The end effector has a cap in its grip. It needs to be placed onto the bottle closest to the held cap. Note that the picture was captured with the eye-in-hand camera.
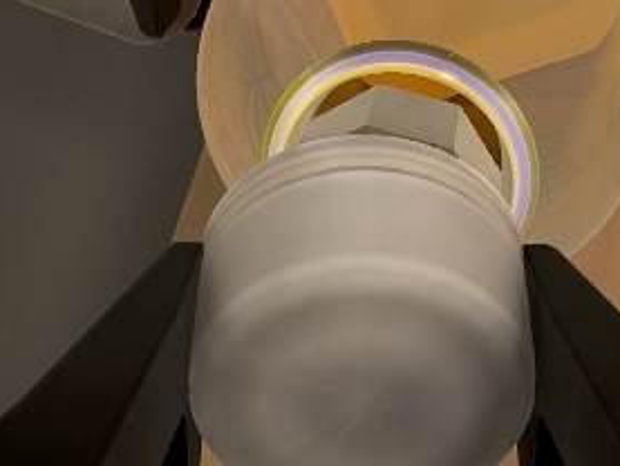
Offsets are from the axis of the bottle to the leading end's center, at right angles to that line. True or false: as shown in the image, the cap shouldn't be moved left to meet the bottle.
True
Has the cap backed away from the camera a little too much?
No
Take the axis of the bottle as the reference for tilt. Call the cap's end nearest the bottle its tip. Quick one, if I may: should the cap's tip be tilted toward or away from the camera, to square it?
Away
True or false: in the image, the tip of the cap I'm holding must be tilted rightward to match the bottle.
True
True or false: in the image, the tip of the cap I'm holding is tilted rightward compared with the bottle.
False
